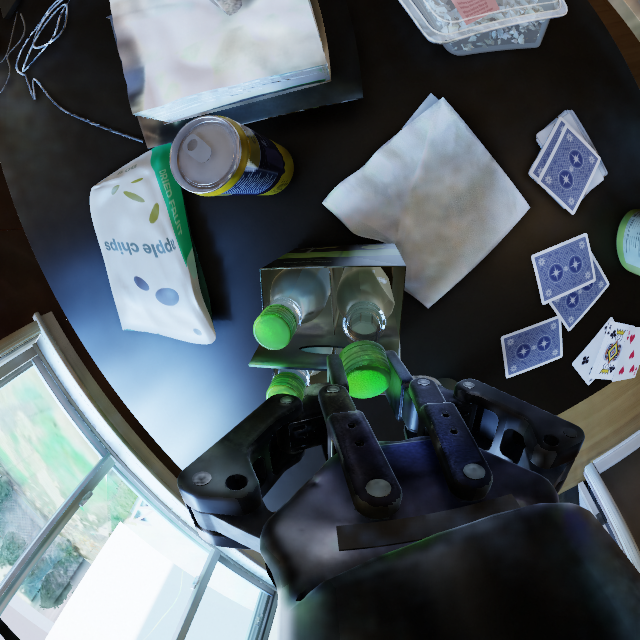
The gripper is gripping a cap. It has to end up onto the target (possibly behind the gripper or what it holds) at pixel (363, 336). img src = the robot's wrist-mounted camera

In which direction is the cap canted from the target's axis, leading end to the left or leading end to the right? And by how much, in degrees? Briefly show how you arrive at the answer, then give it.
Leading end at (361, 358)
10 mm back along its center line: (364, 372)
If it were straight, that would be at (361, 368)
The difference has a component of 4.0 px to the right
At about 2.0 px/mm, that's 4.0 / 2.0 = 2.0 mm
Its tail end leans asin(2.0 / 10) = 12° that way, so its leading end points to the left
=> left, 12°
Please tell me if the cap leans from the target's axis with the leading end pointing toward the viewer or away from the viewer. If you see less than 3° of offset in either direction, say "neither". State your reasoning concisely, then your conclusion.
If it were straight, the cap would be seen about 29° from end-on
It's seen about 45° from end-on
Its tail end leans 45 - 29 = 16° away from the viewer, so its leading end points toward the viewer
=> toward
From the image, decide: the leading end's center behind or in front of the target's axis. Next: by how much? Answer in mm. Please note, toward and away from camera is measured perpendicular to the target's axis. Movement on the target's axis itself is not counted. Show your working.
Leading end at (361, 358), target at (363, 336)
Gap along the axis ≈ 26.9 mm
Pushed straight on, it lands at (363, 337)
Its miss has a component of 0.8 px away from the viewer
Scale that way ≈ 1.51 px/mm
Offset = 0.8 / 1.51 = 0.5 mm
=> behind, 0.5 mm
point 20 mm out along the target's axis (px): (362, 351)
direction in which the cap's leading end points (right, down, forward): [-0.06, -0.60, 0.80]
